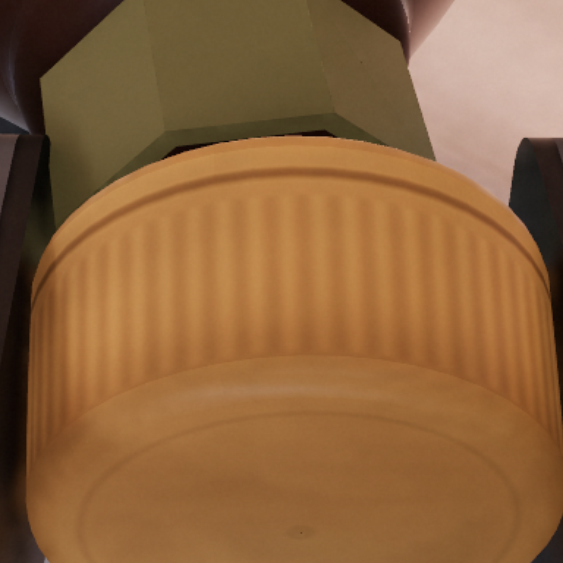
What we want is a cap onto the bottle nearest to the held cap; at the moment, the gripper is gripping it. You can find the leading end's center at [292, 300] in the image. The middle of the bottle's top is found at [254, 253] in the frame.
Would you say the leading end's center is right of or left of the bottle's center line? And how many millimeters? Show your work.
Leading end at [292, 300], bottle at [254, 253]
Gap along the axis ≈ 6.1 mm
Pushed straight on, it lands at [276, 226]
Its miss has a component of 27.4 px right
Scale that way ≈ 15.39 px/mm
Offset = 27.4 / 15.39 = 1.8 mm
Answer: right, 1.8 mm

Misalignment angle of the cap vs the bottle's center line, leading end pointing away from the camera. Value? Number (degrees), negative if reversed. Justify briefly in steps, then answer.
Leading end at [292, 300]
10 mm back along its center line: [296, 436]
If it were straight, that would be at [321, 434]
The difference has a component of 1.4 px toward the camera
At about 9.03 px/mm, that's 1.4 / 9.03 = 0.2 mm
Its back end leans asin(0.2 / 10) = 1° that way, so its leading end points away from the camera
Answer: +1

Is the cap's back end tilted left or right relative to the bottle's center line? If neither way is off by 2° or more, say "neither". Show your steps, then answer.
Leading end at [292, 300]
10 mm back along its center line: [296, 436]
If it were straight, that would be at [321, 434]
The difference has a component of 24.8 px left
At about 17.13 px/mm, that's 24.8 / 17.13 = 1.4 mm
Its back end leans asin(1.4 / 10) = 8° that way, so its leading end points right
Answer: left

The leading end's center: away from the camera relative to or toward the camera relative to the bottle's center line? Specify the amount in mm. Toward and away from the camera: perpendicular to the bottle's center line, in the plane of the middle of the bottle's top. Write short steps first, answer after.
Leading end at [292, 300], bottle at [254, 253]
Gap along the axis ≈ 6.1 mm
Pushed straight on, it lands at [276, 226]
Its miss has a component of 22.0 px toward the camera
Scale that way ≈ 9.67 px/mm
Offset = 22.0 / 9.67 = 2.3 mm
Answer: toward, 2.3 mm
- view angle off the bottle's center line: 51°
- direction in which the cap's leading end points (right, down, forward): [-0.06, -0.79, 0.61]
